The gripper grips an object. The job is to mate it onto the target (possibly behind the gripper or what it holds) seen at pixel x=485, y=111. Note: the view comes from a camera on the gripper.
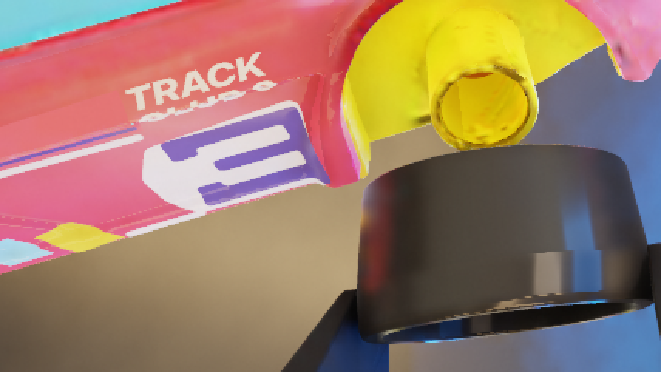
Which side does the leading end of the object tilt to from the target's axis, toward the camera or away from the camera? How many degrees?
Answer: Toward, 37 deg
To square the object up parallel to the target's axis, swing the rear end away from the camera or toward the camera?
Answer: Toward
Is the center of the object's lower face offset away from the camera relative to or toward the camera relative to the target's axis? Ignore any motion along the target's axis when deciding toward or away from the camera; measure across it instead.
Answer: Away
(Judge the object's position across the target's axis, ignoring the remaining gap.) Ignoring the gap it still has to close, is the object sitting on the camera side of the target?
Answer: No
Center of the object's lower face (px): [497, 184]
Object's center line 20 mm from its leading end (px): [509, 304]
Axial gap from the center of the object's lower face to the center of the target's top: 18 mm
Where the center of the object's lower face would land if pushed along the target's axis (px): [487, 126]
